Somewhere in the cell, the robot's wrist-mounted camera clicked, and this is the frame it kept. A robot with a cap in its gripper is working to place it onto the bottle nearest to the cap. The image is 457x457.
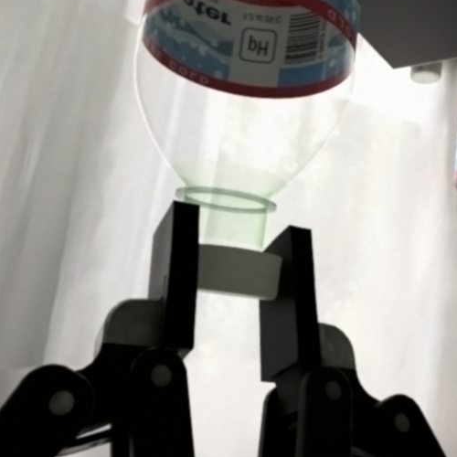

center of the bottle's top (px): [225, 204]
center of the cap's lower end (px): [231, 252]
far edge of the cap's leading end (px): [230, 257]
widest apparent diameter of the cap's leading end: 101 px
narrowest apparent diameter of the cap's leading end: 11 px
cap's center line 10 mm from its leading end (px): [226, 289]
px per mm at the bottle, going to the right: 3.6
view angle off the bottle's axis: 80 degrees
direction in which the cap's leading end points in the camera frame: [0.12, -0.97, 0.21]
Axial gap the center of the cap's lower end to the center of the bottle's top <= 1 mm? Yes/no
no
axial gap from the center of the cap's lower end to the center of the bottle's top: 0.0129 m
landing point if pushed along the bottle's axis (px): [238, 206]
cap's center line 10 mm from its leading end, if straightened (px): [226, 289]
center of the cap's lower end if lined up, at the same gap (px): [218, 250]
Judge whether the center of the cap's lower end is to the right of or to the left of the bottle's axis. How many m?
right, 0.0036 m
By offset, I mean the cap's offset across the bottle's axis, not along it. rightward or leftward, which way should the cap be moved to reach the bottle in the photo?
leftward
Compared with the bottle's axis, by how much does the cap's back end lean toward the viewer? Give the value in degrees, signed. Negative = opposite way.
1
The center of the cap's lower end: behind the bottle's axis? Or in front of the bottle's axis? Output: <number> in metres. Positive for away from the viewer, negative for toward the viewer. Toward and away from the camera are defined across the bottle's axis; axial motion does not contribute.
0.0007
